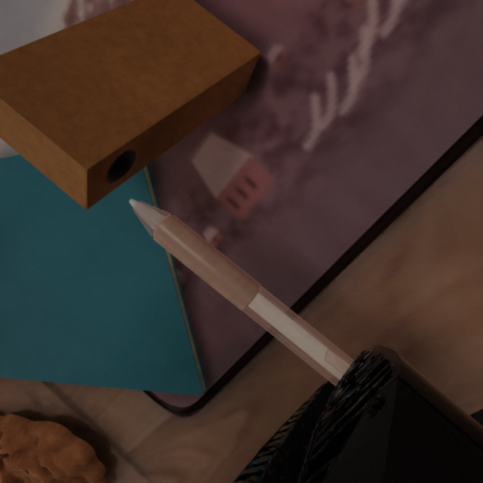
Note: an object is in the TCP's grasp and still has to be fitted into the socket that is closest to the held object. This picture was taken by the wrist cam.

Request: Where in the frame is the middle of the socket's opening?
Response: (121, 166)

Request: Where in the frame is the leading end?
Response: (130, 200)

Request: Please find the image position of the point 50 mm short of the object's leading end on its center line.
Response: (249, 296)

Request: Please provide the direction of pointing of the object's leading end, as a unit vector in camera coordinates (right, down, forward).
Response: [-0.78, -0.62, 0.07]

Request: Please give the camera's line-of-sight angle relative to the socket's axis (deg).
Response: 67°

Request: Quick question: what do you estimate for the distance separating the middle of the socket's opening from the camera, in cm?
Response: 13.8 cm

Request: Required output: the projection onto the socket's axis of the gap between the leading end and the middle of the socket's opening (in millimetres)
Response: 7 mm

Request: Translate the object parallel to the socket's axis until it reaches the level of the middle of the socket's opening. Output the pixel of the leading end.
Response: (115, 187)

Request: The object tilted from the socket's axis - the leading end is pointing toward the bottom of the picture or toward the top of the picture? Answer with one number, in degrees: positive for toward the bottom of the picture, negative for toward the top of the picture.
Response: 1

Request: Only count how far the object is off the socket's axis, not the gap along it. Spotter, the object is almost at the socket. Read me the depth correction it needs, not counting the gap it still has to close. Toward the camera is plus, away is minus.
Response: +7 mm

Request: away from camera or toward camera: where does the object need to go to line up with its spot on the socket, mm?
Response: toward camera, 7 mm

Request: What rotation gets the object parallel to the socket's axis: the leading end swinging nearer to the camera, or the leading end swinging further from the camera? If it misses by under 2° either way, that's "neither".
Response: neither

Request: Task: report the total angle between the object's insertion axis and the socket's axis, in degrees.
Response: 1°
